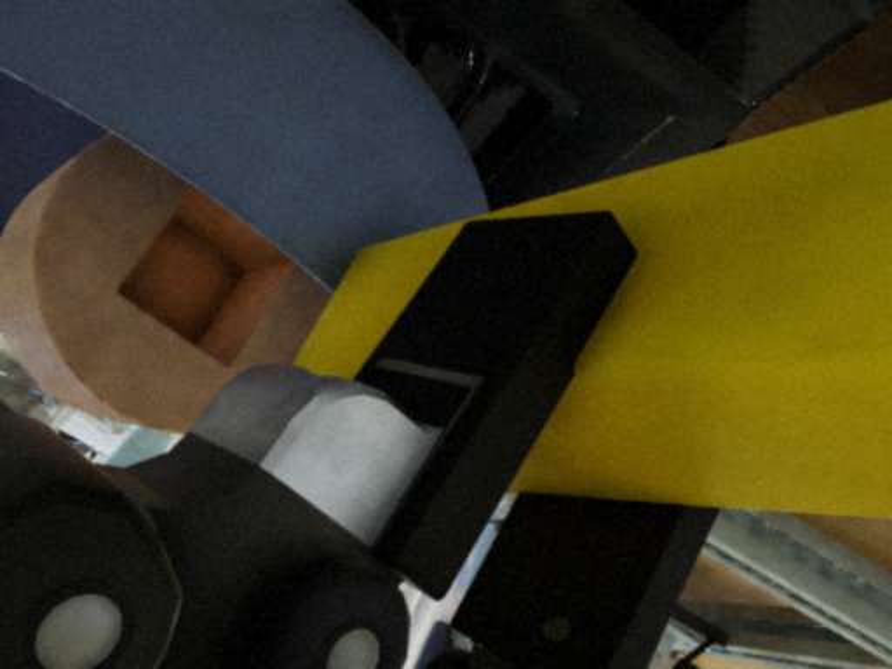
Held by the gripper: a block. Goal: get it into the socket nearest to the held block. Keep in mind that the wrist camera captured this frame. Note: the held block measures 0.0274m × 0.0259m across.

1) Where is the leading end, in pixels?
(376, 367)
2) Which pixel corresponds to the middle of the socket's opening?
(214, 274)
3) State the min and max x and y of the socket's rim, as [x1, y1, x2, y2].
[115, 177, 298, 369]
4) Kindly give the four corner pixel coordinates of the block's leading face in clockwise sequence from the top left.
(359, 246), (457, 347), (392, 488), (273, 393)
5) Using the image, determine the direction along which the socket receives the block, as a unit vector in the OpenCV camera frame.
[-0.65, 0.03, 0.76]
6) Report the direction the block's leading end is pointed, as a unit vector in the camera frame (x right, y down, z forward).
[-0.72, 0.10, 0.69]
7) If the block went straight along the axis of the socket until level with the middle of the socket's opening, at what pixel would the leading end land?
(230, 365)
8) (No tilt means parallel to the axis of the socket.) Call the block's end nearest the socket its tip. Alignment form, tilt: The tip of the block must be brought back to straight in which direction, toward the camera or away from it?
The tip must be brought back 6° away from the camera.
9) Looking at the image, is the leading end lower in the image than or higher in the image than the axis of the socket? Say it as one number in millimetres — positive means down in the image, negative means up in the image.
19
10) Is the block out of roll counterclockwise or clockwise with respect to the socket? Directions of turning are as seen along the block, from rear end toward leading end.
Clockwise
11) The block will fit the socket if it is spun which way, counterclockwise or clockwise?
counterclockwise
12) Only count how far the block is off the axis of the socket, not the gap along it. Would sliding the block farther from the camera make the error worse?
Yes
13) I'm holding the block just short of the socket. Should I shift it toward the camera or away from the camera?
I should shift it toward the camera.
